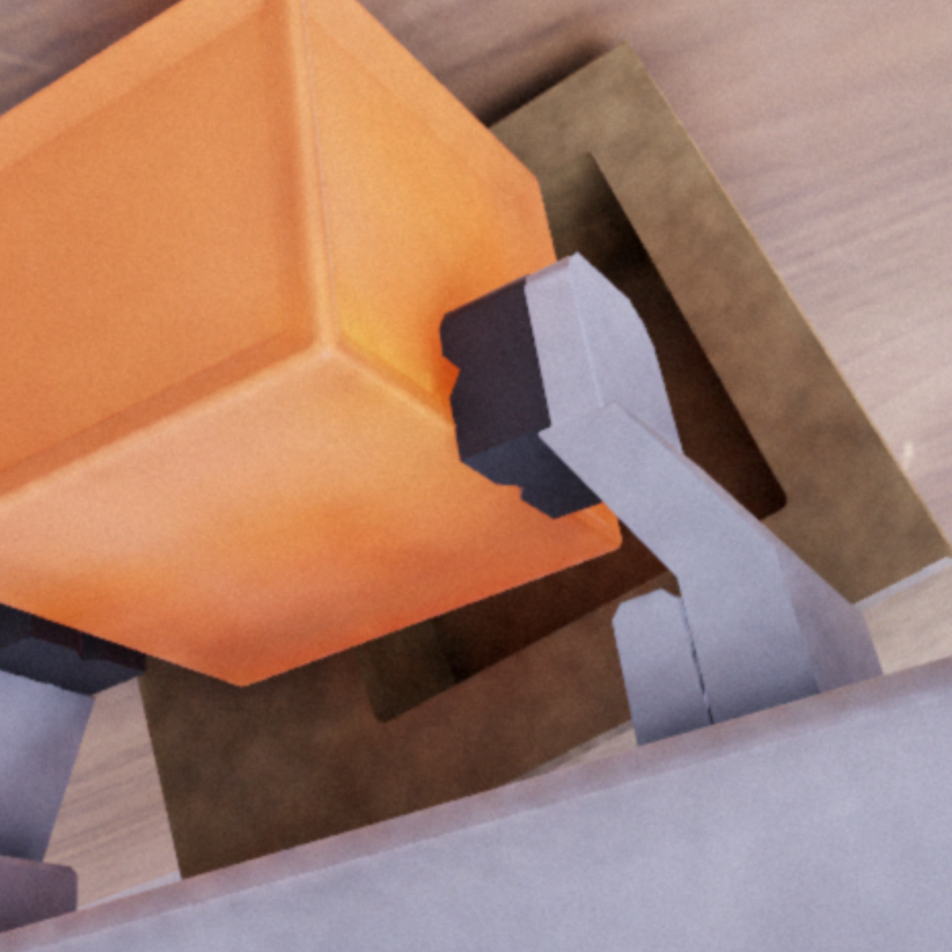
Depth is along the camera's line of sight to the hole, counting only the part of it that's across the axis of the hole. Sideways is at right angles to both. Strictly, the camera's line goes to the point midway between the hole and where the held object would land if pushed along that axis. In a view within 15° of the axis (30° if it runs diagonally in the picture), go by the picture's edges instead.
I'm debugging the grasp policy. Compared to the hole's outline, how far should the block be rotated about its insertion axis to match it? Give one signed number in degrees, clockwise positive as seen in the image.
-10°
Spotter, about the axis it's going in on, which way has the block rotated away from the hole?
Clockwise
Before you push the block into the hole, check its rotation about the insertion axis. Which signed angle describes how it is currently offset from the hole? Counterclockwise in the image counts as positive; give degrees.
-10°
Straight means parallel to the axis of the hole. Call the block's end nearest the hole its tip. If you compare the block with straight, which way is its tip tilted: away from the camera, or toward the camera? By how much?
Toward the camera, 8 degrees
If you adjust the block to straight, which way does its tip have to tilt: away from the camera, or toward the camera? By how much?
Away from the camera, 8 degrees
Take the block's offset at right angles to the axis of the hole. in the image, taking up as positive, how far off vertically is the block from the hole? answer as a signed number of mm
-7.1 mm
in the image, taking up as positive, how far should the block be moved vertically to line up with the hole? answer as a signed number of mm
+7.1 mm
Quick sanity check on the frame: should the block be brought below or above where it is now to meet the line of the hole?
Above
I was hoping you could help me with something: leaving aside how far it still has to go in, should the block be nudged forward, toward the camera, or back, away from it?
forward
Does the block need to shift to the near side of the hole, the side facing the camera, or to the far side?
near
